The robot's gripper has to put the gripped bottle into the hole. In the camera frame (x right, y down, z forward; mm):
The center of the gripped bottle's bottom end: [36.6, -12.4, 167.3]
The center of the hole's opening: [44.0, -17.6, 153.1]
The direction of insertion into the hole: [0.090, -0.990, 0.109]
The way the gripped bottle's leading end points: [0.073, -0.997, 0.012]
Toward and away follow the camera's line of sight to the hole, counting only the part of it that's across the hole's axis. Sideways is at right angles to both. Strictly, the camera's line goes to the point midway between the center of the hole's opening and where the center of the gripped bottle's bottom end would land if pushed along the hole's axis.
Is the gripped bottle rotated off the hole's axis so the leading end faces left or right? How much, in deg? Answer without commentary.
0°

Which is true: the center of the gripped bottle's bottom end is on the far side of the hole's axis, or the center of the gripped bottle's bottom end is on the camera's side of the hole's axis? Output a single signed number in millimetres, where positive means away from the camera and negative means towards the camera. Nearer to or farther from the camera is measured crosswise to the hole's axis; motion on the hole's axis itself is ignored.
12.6

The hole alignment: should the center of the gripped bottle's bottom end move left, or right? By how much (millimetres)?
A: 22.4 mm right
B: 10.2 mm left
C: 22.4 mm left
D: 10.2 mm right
D

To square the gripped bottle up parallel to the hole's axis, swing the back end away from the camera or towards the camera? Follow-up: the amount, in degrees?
6° towards
